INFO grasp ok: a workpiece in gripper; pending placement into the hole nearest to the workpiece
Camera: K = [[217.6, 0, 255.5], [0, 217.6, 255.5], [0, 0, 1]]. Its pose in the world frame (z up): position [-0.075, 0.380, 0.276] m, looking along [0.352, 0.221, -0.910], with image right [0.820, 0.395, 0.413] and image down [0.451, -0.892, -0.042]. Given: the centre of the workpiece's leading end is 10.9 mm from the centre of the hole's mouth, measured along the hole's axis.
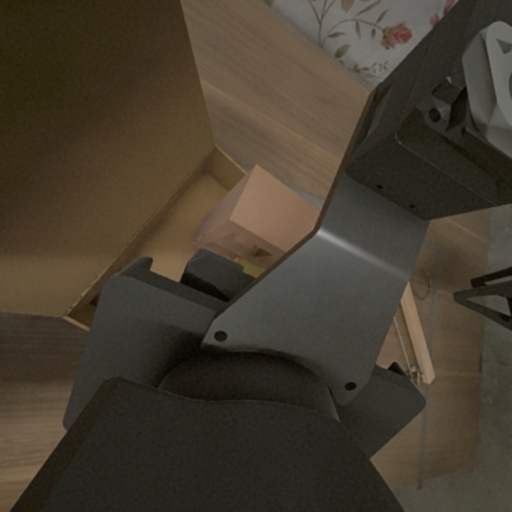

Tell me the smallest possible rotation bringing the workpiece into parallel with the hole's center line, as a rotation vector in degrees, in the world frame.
[-10, 0, -3]

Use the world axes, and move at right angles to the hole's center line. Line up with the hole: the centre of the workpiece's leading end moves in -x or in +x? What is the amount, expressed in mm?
-x, 11.0 mm

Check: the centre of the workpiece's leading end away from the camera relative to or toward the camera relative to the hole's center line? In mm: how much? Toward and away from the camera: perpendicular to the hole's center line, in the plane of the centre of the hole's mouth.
Unclear from this view: somewhere between 13.0 mm toward and 0.0 mm. I'd look again from closer, or from another side.

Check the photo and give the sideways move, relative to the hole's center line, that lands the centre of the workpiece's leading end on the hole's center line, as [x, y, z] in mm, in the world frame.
[-11.0, 0.0, -8.0]

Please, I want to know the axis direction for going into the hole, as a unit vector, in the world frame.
[0.00, 1.00, 0.00]

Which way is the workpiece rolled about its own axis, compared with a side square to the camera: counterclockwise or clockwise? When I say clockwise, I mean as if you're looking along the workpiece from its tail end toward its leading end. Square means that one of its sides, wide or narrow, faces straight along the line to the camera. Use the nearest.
Clockwise

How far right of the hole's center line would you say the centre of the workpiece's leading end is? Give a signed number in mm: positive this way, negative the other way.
13.1

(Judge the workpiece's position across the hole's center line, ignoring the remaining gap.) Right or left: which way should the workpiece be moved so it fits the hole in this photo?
left

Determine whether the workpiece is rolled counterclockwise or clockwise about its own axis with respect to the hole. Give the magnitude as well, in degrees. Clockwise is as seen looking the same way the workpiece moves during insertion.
Counterclockwise, 11°

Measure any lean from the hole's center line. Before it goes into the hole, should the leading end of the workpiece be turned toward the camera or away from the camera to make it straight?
away

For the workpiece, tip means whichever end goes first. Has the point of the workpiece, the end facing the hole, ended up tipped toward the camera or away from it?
Toward the camera

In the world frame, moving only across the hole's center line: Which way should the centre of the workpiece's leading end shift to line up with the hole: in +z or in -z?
-z
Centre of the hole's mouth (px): (245, 246)
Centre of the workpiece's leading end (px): (255, 265)
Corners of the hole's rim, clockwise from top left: (220, 238), (233, 232), (273, 255), (254, 257)
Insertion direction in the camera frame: [0.40, -0.89, 0.22]
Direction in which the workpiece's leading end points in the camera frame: [0.42, -0.91, 0.03]
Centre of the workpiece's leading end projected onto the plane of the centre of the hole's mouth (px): (261, 252)
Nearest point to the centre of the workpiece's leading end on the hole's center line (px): (239, 259)
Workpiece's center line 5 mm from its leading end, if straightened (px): (253, 272)
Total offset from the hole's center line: 13.6 mm
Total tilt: 11°
